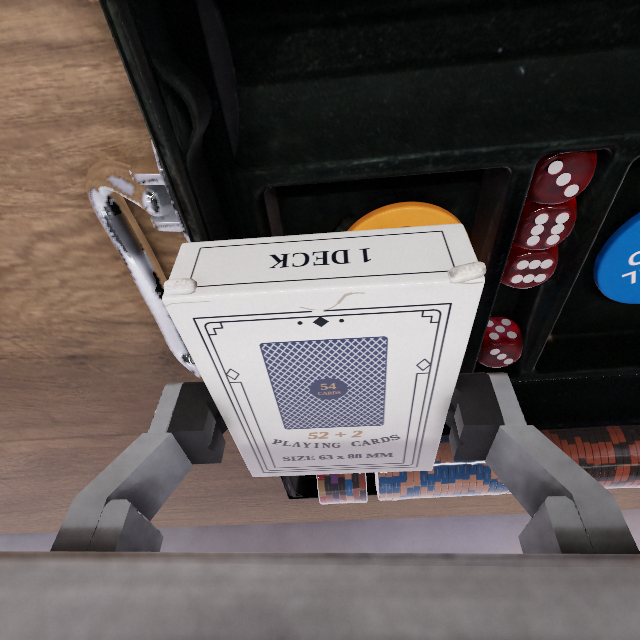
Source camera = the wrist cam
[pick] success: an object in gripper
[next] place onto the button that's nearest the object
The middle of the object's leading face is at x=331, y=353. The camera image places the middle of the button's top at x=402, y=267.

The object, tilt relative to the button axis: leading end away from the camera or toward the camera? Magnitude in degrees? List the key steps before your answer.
Leading end at x=331, y=353
10 mm back along its center line: x=332, y=381
If it were straight, that would be at x=332, y=381
The difference has a component of 0.4 px away from the camera
At about 2.07 px/mm, that's 0.4 / 2.07 = 0.2 mm
Its tail end leans asin(0.2 / 10) = 1° that way, so its leading end points toward the camera
Answer: toward, 1°
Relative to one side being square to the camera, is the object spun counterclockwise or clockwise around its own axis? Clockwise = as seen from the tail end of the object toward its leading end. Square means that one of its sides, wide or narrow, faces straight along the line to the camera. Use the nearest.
counterclockwise
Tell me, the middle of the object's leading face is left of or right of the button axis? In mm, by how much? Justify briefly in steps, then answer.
Leading end at x=331, y=353, button at x=402, y=267
Gap along the axis ≈ 36.6 mm
Pushed straight on, it lands at x=328, y=275
Its miss has a component of 74.5 px left
Scale that way ≈ 2.78 px/mm
Offset = 74.5 / 2.78 = 26.8 mm
Answer: left, 26.8 mm
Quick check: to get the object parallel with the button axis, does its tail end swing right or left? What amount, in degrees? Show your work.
Leading end at x=331, y=353
10 mm back along its center line: x=332, y=381
If it were straight, that would be at x=332, y=381
The difference has a component of 0.6 px left
At about 3.46 px/mm, that's 0.6 / 3.46 = 0.2 mm
Its tail end leans asin(0.2 / 10) = 1° that way, so its leading end points right
Answer: right, 1°
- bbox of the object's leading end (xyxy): [180, 221, 463, 429]
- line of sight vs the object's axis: 52°
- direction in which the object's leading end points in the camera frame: [0.00, -0.74, 0.68]
